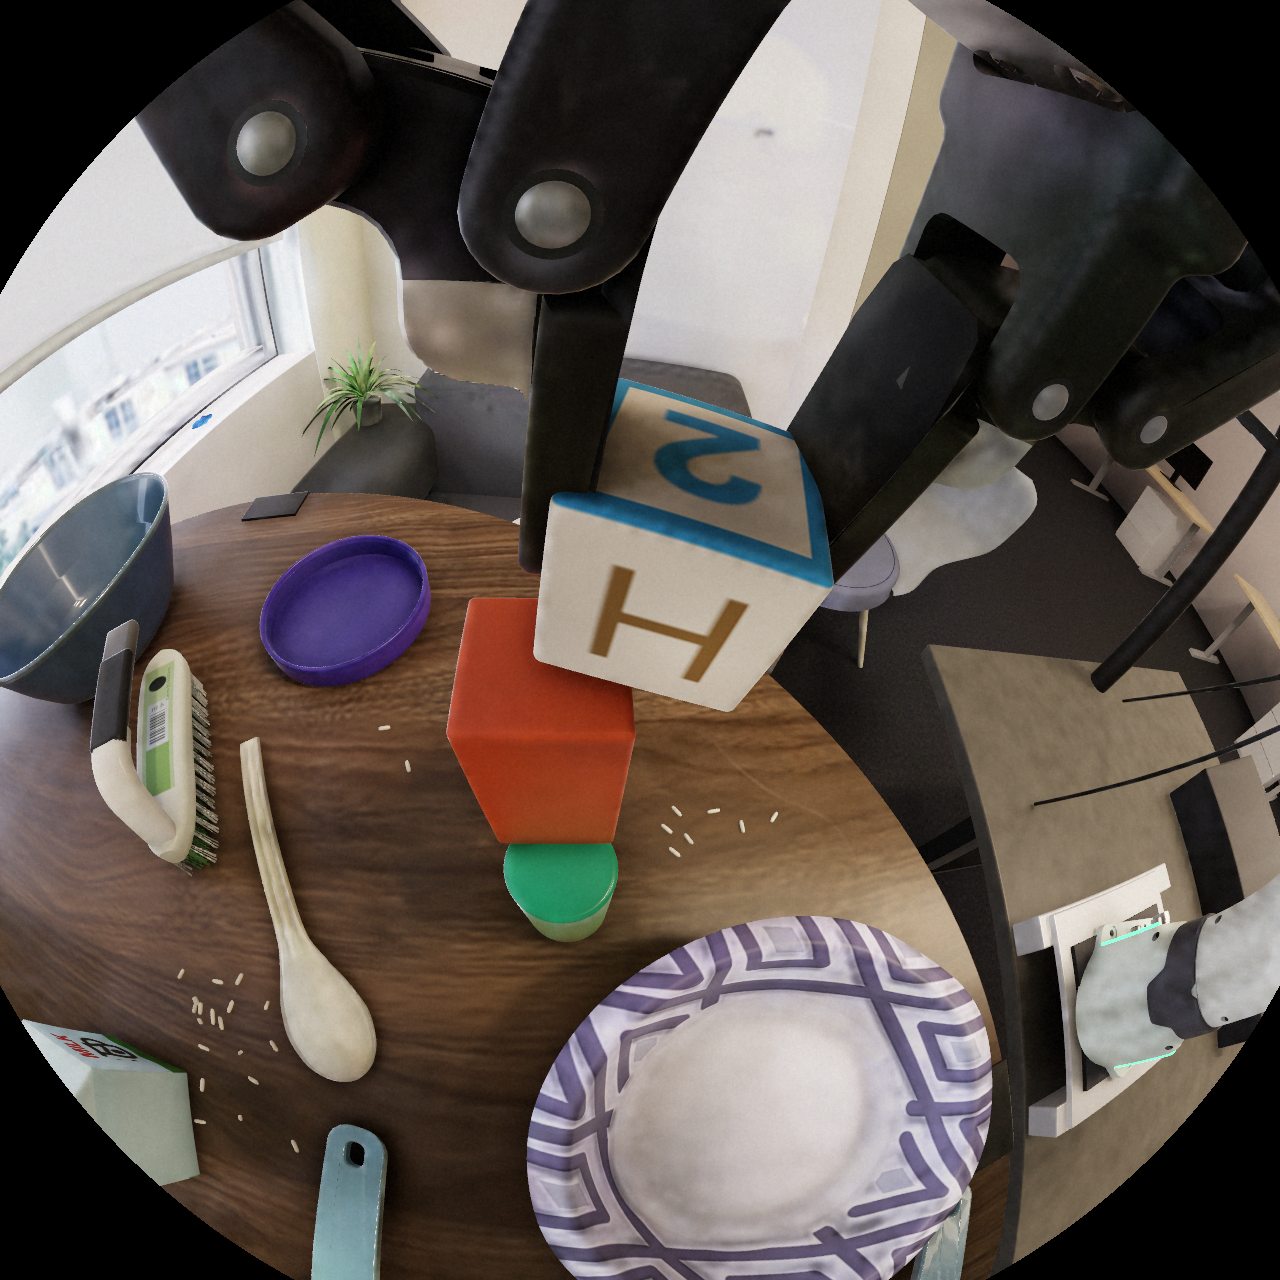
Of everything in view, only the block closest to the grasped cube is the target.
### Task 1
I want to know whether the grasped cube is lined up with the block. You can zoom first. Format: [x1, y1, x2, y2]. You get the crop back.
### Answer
[200, 280, 910, 990]
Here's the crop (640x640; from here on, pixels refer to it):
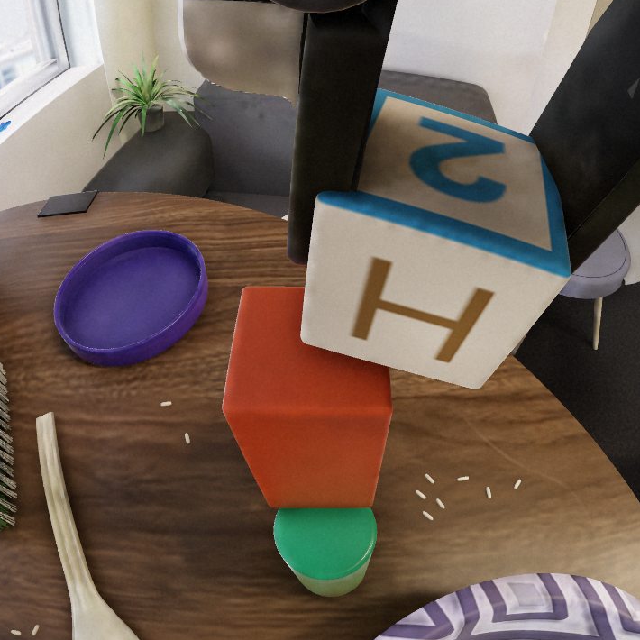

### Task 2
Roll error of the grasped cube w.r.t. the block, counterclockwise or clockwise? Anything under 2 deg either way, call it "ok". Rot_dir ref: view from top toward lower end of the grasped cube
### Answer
clockwise

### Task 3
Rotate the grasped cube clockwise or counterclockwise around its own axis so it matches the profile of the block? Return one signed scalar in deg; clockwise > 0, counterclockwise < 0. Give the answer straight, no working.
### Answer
-13

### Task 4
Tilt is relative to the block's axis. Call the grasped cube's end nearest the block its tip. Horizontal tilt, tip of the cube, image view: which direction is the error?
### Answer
Left

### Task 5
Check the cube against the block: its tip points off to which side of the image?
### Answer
Left

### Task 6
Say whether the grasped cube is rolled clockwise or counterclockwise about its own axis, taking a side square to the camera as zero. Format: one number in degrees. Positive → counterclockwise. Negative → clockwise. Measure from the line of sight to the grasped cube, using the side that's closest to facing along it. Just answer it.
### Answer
8

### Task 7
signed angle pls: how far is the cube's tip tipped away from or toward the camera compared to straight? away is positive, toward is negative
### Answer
+5°

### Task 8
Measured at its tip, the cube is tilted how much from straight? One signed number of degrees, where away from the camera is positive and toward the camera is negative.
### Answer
+5°

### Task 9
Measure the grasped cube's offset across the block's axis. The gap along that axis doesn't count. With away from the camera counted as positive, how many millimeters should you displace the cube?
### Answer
-5.0 mm

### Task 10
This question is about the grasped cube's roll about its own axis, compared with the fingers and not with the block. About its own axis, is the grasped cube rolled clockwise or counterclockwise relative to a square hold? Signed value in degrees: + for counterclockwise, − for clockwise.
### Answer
-13

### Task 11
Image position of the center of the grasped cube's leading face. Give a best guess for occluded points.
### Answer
(405, 297)

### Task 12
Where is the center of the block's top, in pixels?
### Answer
(308, 341)

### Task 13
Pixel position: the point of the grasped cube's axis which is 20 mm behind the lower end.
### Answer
(438, 216)

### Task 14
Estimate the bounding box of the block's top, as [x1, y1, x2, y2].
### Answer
[218, 283, 394, 413]

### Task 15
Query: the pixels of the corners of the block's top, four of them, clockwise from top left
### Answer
(241, 283), (384, 284), (394, 413), (218, 411)

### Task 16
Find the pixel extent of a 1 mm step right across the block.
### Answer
5.4

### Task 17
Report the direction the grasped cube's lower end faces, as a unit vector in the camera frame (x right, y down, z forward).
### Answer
[-0.22, 0.55, 0.80]

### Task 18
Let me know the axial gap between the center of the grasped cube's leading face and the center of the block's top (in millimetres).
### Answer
8.0

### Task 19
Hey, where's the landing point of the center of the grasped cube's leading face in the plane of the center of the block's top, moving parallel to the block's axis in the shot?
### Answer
(400, 326)

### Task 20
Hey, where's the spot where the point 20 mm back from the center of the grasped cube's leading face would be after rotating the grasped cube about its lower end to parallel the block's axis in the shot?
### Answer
(421, 207)
